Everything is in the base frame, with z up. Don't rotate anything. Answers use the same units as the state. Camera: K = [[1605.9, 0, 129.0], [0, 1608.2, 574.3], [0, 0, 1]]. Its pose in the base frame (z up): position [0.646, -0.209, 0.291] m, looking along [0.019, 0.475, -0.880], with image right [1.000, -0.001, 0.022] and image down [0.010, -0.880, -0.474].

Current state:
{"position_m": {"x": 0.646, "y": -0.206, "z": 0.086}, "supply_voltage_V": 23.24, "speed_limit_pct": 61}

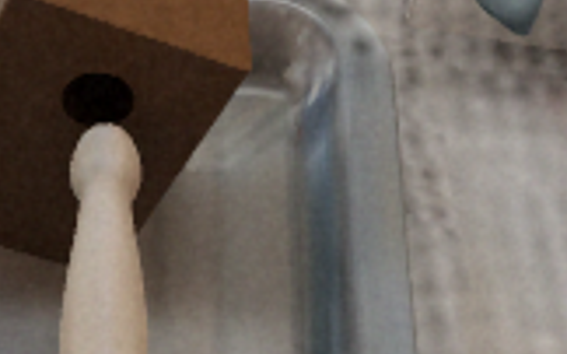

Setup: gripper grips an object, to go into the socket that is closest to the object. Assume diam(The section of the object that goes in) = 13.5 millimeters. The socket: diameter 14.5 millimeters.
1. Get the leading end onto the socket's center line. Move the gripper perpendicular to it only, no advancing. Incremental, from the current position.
{"x": -0.002, "y": 0.000, "z": 0.000}

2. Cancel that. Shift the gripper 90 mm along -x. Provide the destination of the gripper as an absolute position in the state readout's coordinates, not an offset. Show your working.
Now at {"x": 0.646, "y": -0.206, "z": 0.086}
Move by {"x": -0.090, "y": 0.000, "z": 0.000}
x: 0.646 - 0.090 = 0.556
y: -0.206 + 0.000 = -0.206
z: 0.086 + 0.000 = 0.086
Answer: {"x": 0.556, "y": -0.206, "z": 0.086}
